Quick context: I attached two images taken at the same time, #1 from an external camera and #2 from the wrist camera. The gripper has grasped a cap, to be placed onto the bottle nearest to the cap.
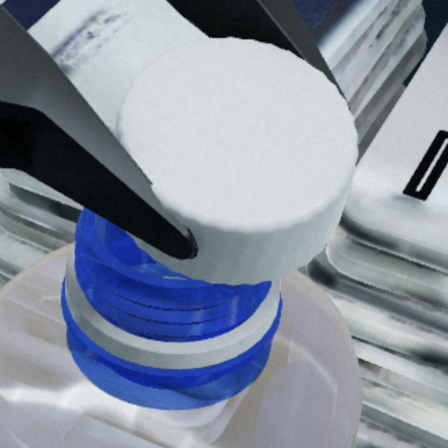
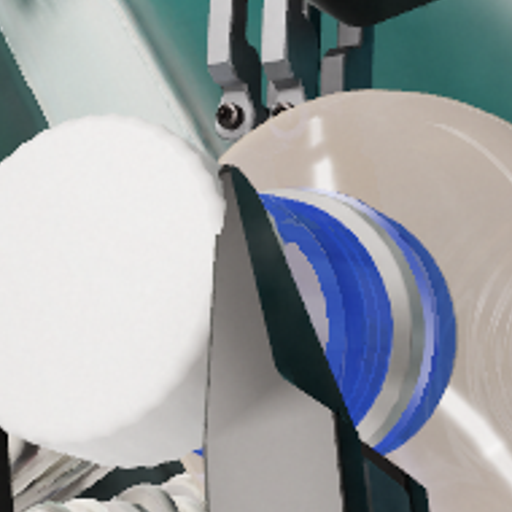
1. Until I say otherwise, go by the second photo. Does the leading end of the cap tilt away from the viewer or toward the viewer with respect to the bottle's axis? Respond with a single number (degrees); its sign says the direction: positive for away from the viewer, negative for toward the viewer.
3
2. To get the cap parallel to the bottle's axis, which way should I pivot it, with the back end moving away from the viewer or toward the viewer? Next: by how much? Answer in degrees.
3° away
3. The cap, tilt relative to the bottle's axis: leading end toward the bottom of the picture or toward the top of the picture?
down
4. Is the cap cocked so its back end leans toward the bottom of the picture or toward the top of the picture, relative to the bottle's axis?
up
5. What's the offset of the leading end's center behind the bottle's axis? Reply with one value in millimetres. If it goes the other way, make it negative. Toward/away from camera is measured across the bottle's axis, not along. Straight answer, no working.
7
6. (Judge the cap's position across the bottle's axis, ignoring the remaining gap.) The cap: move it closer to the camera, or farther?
Closer
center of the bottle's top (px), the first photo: (177, 220)
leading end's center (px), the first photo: (225, 186)
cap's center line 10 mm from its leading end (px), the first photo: (234, 148)
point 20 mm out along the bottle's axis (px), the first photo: (185, 121)
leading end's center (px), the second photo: (142, 307)
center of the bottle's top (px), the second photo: (222, 327)
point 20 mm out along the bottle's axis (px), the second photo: (118, 323)
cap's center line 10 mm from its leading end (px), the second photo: (95, 284)
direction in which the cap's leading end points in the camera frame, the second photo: [0.58, 0.31, 0.76]
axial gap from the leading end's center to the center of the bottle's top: 6 mm
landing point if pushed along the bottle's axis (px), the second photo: (171, 309)
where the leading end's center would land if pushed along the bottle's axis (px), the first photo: (222, 214)
